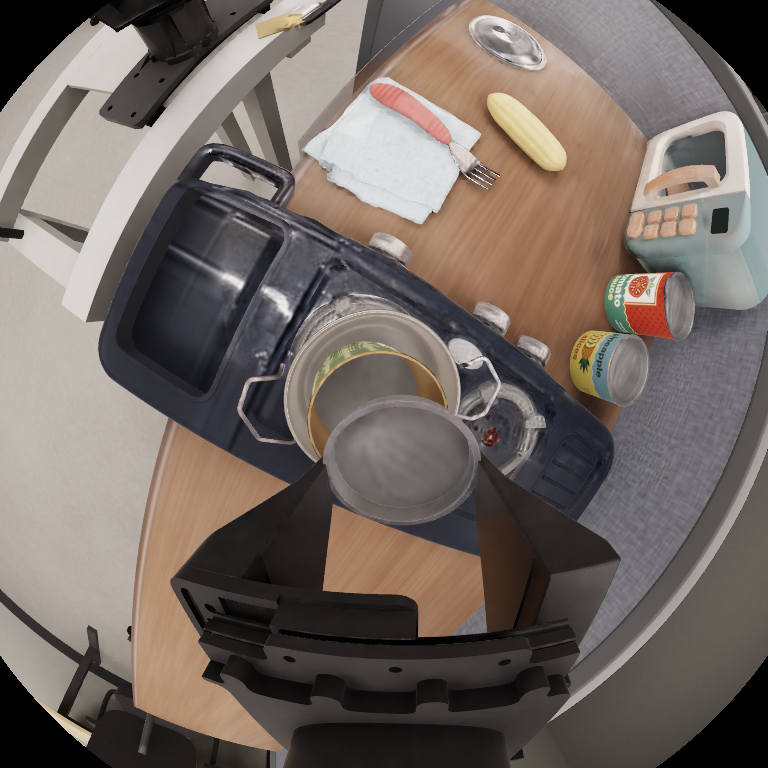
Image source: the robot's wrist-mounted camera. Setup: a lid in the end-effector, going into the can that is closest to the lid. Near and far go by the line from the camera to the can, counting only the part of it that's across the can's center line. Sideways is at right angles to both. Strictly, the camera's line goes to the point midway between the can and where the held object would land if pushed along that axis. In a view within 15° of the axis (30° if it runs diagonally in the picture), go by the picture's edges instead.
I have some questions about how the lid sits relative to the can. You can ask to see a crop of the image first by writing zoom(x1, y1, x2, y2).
zoom(220, 240, 550, 570)
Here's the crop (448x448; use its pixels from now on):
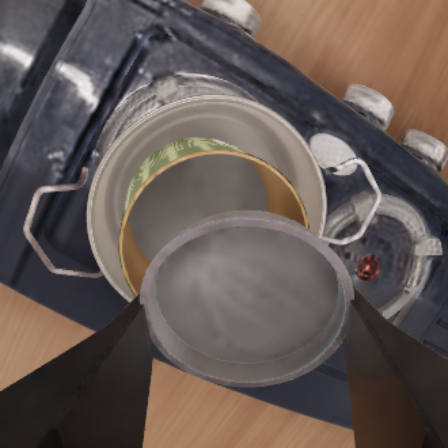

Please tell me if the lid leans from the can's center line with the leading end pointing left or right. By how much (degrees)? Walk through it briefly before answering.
Leading end at (246, 294)
10 mm back along its center line: (246, 313)
If it were straight, that would be at (254, 308)
The difference has a component of 9.5 px left
At about 3.41 px/mm, that's 9.5 / 3.41 = 2.8 mm
Its back end leans asin(2.8 / 10) = 16° that way, so its leading end points right
Answer: 16 degrees right

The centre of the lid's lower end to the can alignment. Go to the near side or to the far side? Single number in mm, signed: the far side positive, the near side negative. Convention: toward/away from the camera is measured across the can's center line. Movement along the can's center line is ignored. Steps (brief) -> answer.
Leading end at (246, 294), can at (217, 247)
Gap along the axis ≈ 9.6 mm
Pushed straight in, it lands at (240, 282)
Its miss has a component of 41.5 px to the far side
Scale that way ≈ 2.8 px/mm
Offset = 41.5 / 2.8 = 14.8 mm
Answer: -14.8

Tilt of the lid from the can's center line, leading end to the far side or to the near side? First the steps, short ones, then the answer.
Leading end at (246, 294)
10 mm back along its center line: (246, 313)
If it were straight, that would be at (254, 308)
The difference has a component of 2.6 px to the far side
At about 2.93 px/mm, that's 2.6 / 2.93 = 0.9 mm
Its back end leans asin(0.9 / 10) = 5° that way, so its leading end points to the near side
Answer: near side
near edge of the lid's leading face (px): (206, 216)
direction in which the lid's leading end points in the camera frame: [0.06, -0.39, 0.92]
